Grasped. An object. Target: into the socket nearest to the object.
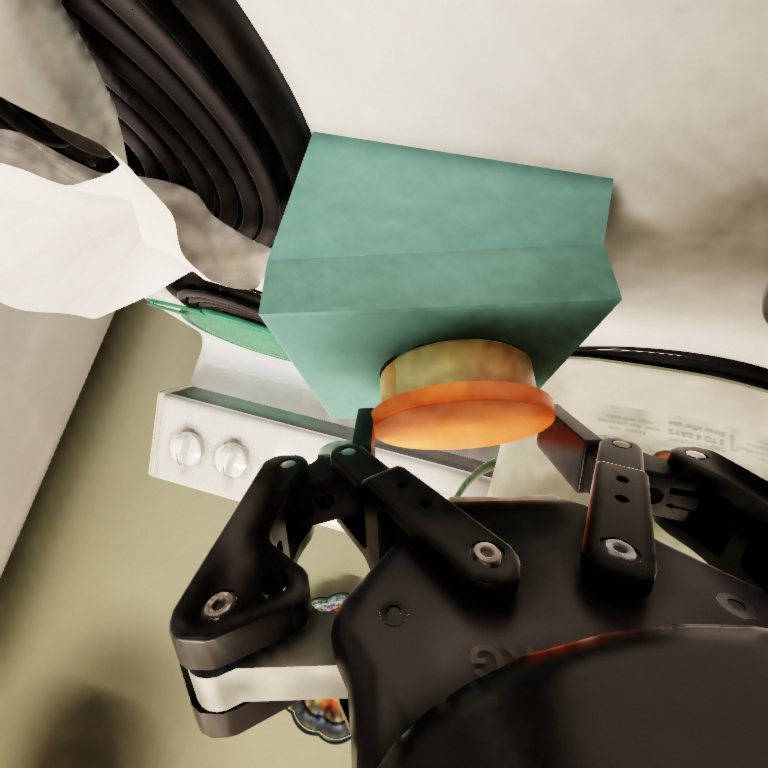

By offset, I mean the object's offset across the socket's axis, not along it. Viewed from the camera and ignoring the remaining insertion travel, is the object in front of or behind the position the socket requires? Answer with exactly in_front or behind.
in_front
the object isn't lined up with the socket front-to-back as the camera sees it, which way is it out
forward, toward the camera
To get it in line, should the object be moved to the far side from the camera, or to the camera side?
To the far side from the camera, 3.7 mm.
